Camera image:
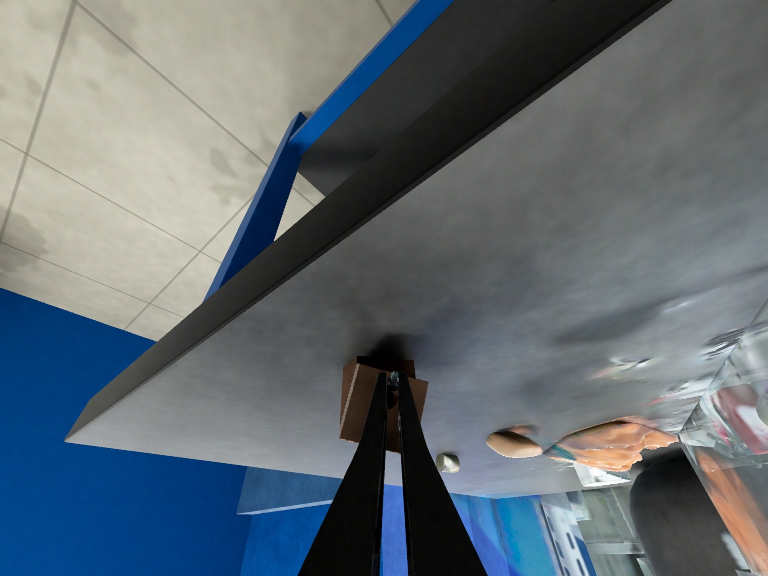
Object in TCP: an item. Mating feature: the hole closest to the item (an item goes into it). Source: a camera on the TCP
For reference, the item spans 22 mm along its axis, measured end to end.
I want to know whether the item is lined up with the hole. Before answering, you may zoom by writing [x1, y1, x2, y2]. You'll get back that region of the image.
[330, 340, 430, 440]
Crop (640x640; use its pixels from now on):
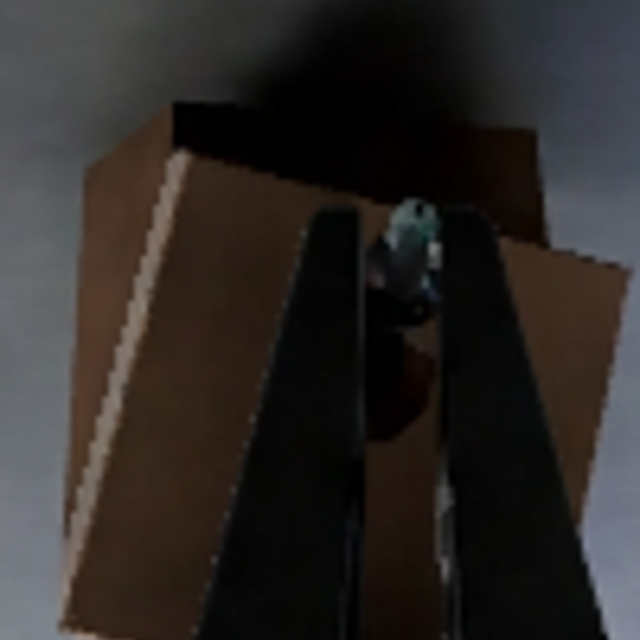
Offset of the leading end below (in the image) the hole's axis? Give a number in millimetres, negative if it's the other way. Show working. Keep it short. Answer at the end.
Leading end at (400, 284), hole at (361, 366)
Gap along the axis ≈ 6.6 mm
Pushed straight in, it lands at (385, 279)
Its miss has a component of 87.1 px toward the top of the picture
Scale that way ≈ 14.08 px/mm
Offset = 87.1 / 14.08 = 6.2 mm
Answer: -6.2
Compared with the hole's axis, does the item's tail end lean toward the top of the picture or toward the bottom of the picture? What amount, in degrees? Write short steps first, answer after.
Leading end at (400, 284)
20 mm back along its center line: (413, 231)
If it were straight, that would be at (455, 304)
The difference has a component of 73.5 px toward the top of the picture
At about 16.9 px/mm, that's 73.5 / 16.9 = 4.3 mm
Its tail end leans asin(4.3 / 20) = 12° that way, so its leading end points toward the bottom of the picture
Answer: 12° up
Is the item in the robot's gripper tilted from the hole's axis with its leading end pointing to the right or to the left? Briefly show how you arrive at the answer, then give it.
Leading end at (400, 284)
20 mm back along its center line: (413, 231)
If it were straight, that would be at (455, 304)
The difference has a component of 38.4 px to the left
At about 15.81 px/mm, that's 38.4 / 15.81 = 2.4 mm
Its tail end leans asin(2.4 / 20) = 7° that way, so its leading end points to the right
Answer: right
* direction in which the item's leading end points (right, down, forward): [-0.02, 0.47, 0.88]
